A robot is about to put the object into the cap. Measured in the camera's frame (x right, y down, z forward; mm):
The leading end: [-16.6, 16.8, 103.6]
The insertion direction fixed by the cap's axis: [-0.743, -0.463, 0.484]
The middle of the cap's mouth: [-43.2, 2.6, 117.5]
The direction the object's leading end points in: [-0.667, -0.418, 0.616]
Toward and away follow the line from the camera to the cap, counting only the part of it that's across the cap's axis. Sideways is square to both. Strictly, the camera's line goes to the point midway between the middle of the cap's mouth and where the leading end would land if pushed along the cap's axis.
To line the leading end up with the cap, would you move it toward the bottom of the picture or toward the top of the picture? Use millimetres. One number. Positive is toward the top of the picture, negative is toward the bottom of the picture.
-2.5

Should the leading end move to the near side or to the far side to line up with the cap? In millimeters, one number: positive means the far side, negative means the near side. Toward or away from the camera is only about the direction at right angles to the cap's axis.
-1.8

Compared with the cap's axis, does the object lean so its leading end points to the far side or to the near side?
Far side
